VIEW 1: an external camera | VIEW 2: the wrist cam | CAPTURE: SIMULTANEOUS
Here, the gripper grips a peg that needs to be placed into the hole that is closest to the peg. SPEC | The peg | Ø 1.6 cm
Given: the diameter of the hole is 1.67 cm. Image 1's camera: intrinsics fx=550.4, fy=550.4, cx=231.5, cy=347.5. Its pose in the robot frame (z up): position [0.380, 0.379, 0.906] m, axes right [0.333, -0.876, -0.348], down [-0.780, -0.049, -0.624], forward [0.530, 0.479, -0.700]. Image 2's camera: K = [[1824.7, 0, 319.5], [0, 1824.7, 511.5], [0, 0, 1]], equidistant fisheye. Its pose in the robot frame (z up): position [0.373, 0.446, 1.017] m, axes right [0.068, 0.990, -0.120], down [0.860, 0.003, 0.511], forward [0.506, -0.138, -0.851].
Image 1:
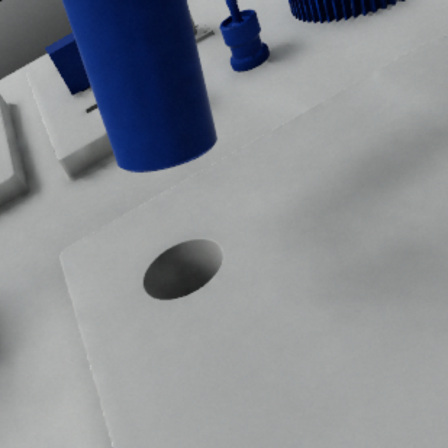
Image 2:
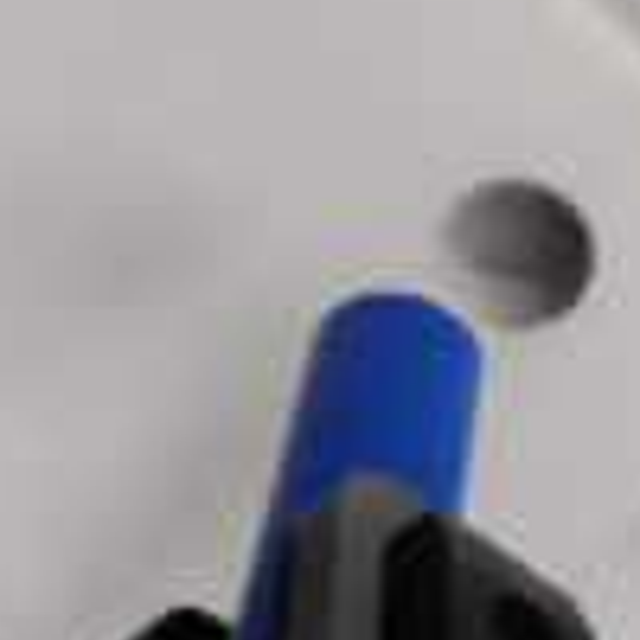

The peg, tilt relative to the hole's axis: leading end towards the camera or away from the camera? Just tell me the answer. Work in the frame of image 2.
Towards

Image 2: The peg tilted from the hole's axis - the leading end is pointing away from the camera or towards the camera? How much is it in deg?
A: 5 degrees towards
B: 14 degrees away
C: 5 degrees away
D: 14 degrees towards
D

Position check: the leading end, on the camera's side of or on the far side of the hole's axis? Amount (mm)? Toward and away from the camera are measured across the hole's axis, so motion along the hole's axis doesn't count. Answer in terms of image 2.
1 mm to the far side
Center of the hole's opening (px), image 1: [182, 267]
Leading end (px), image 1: [168, 153]
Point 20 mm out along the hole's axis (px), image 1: [134, 182]
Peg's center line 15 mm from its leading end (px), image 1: [138, 46]
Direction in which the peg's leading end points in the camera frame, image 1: [0.21, 0.78, 0.59]
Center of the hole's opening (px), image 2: [511, 257]
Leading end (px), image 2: [396, 358]
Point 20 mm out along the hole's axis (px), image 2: [505, 340]
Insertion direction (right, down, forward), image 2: [0.12, -0.51, 0.85]
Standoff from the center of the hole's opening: 25 mm
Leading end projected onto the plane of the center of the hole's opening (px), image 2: [416, 254]
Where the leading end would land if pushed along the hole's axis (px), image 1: [224, 268]

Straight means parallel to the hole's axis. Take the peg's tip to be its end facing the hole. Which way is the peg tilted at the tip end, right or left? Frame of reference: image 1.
Left

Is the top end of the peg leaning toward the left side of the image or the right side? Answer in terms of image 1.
Right side
